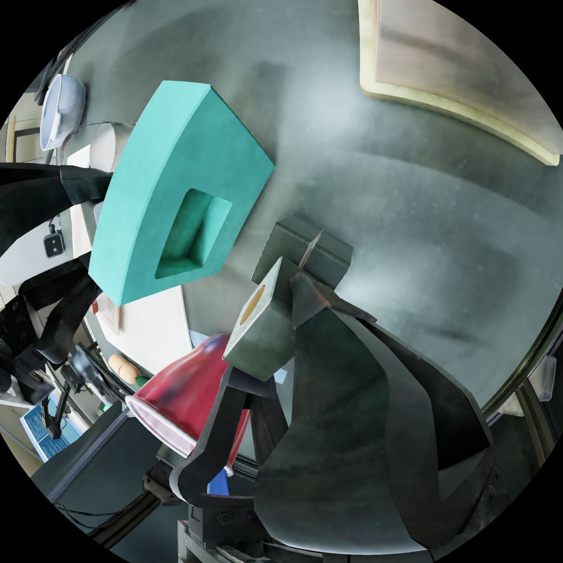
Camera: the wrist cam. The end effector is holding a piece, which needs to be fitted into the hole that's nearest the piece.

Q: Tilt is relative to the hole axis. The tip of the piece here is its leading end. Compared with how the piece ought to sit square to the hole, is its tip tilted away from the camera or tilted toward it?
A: Toward it
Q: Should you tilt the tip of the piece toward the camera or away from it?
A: away
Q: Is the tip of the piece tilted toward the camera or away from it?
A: toward
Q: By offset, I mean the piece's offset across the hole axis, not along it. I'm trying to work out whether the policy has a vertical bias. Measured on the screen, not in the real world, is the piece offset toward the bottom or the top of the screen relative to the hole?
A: Bottom
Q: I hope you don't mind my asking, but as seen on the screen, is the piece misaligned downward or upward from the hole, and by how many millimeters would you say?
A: Downward, 12 mm
